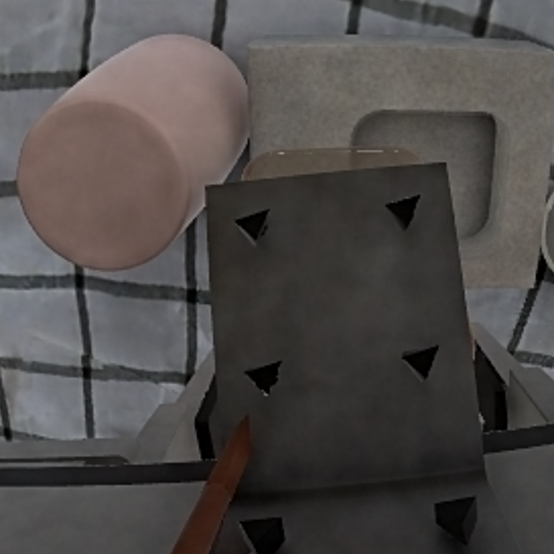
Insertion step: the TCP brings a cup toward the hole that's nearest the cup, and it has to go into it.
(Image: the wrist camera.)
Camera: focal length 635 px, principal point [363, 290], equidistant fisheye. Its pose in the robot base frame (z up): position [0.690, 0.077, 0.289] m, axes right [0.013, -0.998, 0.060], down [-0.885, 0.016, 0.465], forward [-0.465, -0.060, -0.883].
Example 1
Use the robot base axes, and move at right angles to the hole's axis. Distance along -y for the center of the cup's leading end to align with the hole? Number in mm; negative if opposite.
38.8
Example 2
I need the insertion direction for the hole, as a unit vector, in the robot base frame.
[0.00, 0.00, -1.00]
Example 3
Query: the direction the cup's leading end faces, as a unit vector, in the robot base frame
[0.09, 0.02, -1.00]
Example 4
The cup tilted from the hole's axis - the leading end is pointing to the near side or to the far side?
Near side
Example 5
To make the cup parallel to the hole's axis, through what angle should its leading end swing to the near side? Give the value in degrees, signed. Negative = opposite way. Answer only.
-5.4
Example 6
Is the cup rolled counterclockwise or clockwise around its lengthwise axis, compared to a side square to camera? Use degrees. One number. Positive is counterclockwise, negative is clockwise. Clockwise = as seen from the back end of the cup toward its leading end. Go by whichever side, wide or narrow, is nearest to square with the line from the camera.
-3.1
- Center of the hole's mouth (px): [429, 188]
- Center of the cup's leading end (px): [335, 231]
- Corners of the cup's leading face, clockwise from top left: [237, 151], [429, 144], [421, 302], [254, 309]
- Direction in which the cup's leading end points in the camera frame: [-0.08, -0.54, 0.84]
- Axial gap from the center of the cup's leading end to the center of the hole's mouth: 34.7 mm
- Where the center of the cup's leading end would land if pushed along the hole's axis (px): [334, 198]
